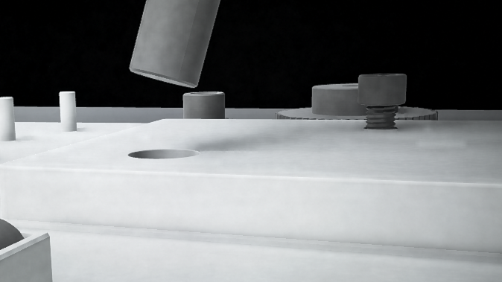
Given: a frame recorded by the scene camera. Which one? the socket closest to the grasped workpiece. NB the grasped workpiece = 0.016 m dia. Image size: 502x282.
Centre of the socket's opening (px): x=164, y=153
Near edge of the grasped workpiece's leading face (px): x=163, y=77
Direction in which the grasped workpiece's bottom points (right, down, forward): [-0.25, 0.96, 0.13]
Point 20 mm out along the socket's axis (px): x=161, y=67

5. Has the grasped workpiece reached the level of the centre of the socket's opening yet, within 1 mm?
No
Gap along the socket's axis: 17.3 mm
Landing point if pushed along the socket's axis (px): x=164, y=154
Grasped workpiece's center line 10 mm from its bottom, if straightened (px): x=161, y=34
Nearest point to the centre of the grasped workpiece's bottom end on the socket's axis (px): x=162, y=78

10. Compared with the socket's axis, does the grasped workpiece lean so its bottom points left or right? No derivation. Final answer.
Left

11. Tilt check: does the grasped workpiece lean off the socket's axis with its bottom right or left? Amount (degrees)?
16 deg left

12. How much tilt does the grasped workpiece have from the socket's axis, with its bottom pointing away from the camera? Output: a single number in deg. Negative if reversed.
-5

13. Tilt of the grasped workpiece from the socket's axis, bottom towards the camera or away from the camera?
Towards
